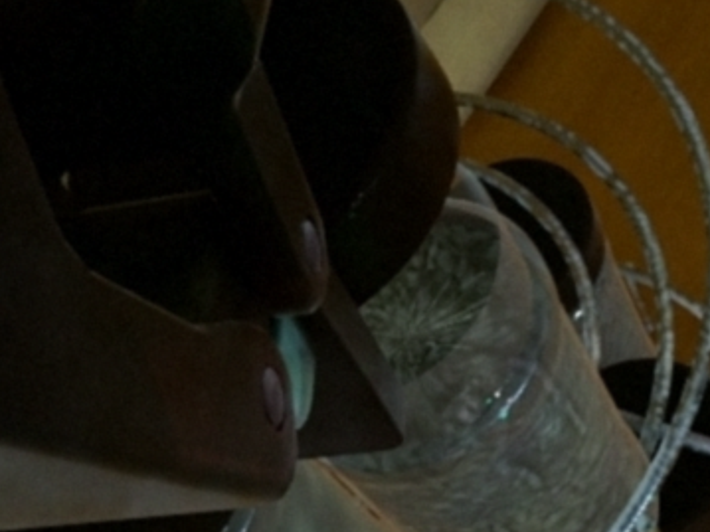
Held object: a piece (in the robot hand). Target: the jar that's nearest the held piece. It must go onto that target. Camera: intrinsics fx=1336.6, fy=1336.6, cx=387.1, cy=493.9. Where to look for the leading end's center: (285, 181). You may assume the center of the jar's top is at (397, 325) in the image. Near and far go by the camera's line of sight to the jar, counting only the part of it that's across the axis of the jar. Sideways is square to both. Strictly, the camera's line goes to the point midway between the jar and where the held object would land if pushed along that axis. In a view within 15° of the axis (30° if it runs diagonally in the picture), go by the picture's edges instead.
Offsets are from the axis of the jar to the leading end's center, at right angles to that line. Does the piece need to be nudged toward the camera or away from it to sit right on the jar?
Away from it

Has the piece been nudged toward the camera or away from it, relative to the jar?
Toward it
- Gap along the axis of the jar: 36.2 mm
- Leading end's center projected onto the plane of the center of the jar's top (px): (399, 331)

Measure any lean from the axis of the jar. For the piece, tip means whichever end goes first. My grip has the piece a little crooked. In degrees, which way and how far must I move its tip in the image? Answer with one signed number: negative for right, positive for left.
3°
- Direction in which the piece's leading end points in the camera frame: [0.42, 0.36, 0.83]
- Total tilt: 3 degrees
